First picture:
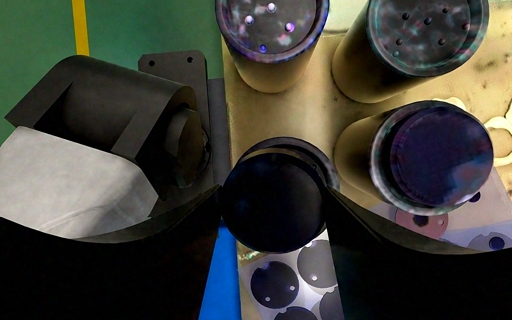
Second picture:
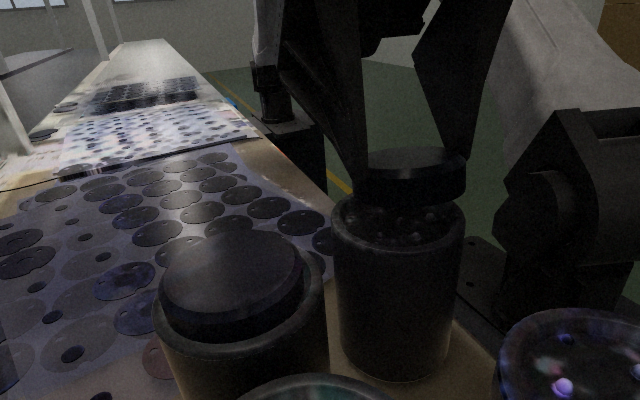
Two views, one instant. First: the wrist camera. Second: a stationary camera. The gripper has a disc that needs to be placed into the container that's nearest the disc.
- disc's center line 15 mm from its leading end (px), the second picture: [406, 161]
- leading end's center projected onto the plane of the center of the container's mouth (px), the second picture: [406, 210]
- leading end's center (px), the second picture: [407, 188]
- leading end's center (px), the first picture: [273, 196]
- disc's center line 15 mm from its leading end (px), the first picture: [273, 206]
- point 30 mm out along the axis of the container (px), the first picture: [286, 202]
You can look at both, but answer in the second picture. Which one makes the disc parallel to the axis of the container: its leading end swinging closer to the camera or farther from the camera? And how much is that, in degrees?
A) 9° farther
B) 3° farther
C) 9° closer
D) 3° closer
A
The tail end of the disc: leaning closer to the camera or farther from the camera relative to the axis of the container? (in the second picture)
farther
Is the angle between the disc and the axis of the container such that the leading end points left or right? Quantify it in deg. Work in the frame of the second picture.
right, 5°
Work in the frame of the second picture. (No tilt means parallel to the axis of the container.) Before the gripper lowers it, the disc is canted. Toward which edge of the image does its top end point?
Left
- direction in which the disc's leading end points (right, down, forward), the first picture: [0.07, -0.22, 0.97]
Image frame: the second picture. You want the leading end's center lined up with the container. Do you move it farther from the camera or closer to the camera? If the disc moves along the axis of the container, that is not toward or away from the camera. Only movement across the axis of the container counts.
closer
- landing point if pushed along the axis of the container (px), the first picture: [273, 192]
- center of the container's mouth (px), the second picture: [395, 212]
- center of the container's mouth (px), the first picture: [283, 192]
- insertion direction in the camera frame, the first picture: [0.06, -0.04, 1.00]
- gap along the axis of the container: 13.1 mm
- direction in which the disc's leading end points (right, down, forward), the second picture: [0.12, 0.94, 0.32]
